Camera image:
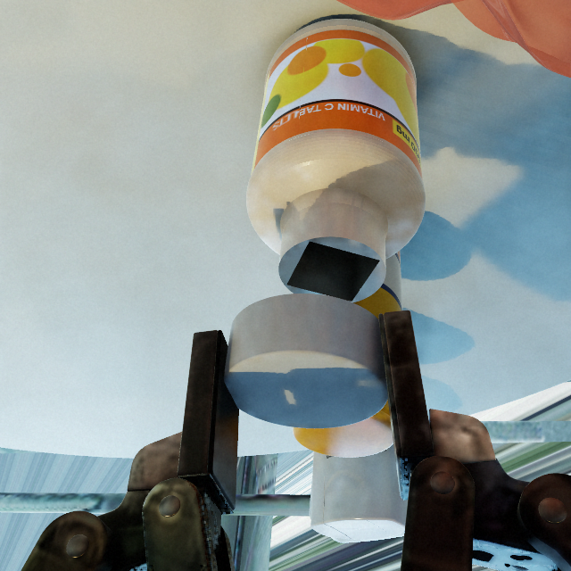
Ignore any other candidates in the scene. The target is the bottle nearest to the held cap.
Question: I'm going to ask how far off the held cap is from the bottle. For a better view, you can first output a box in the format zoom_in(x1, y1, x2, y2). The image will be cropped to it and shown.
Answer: zoom_in(140, 90, 490, 440)
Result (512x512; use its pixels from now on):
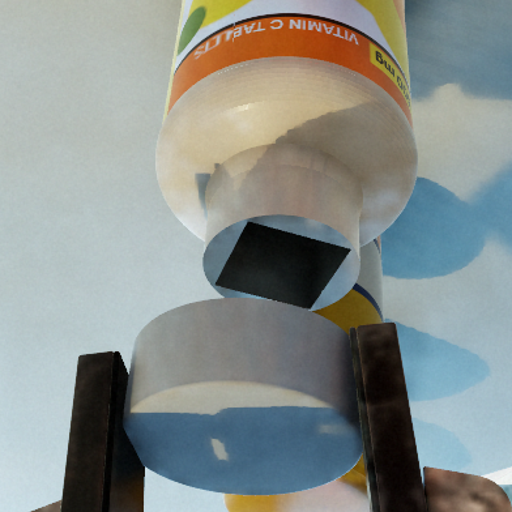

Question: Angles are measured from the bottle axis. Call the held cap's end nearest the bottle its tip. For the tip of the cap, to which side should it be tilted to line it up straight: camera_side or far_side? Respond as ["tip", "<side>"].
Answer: ["tip", "far_side"]

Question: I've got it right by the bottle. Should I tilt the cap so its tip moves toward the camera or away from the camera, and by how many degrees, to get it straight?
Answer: Tip away from the camera, 2°

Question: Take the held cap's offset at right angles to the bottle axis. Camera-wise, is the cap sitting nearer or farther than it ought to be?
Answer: nearer

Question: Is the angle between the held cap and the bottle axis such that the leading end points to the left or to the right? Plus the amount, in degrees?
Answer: 0°

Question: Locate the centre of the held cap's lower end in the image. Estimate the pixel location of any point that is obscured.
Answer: [246, 364]

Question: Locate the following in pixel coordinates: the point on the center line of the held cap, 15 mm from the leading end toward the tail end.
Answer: [241, 443]

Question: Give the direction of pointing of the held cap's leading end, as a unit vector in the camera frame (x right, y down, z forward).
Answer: [0.07, -0.80, 0.59]

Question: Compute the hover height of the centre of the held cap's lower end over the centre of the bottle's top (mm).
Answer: 29 mm

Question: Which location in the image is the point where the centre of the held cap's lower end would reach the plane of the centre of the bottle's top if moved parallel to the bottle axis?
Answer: [254, 238]

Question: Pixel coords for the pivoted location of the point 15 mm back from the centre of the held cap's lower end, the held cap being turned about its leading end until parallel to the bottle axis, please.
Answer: [241, 441]
